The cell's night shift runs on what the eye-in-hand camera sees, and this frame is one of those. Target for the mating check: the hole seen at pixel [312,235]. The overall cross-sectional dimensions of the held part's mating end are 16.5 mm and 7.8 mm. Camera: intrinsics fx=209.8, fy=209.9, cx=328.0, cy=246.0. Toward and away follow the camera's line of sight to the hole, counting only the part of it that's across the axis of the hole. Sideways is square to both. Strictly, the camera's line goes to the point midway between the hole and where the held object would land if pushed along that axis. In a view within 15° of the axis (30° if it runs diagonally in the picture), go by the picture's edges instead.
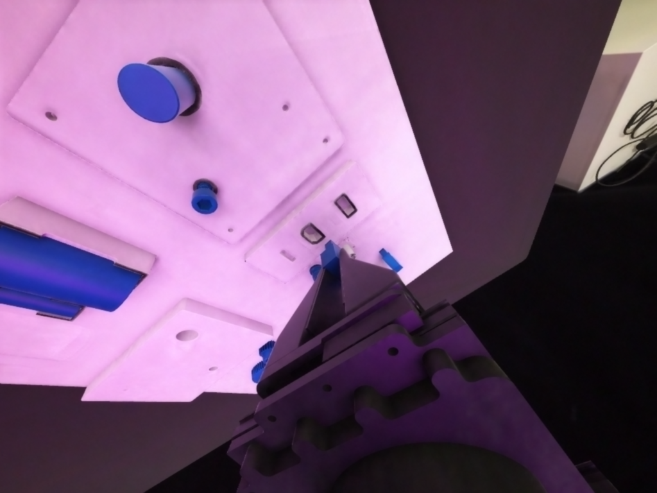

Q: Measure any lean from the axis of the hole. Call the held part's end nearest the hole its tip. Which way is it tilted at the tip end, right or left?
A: right
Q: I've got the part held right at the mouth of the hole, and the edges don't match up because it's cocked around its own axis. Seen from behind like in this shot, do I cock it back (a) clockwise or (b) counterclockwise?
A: a
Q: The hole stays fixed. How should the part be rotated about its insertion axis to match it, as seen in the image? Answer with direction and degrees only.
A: clockwise 6 degrees
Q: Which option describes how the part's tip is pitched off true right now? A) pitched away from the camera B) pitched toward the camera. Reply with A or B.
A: A
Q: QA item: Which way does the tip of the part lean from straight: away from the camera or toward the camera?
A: The tip leans 12° away from the camera.
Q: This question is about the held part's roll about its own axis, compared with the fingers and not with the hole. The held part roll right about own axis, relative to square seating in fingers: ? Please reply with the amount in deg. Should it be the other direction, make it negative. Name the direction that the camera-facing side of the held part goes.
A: -5
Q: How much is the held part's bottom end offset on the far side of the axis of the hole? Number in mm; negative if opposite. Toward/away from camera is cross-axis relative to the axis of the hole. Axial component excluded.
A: -1.8
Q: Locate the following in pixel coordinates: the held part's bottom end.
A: (334, 249)
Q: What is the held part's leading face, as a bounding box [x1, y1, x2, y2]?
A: [324, 240, 345, 257]
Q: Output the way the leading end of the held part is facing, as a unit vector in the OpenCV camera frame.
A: [-0.12, -0.51, 0.85]
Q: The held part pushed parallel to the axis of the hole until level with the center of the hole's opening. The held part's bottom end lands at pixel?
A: (321, 227)
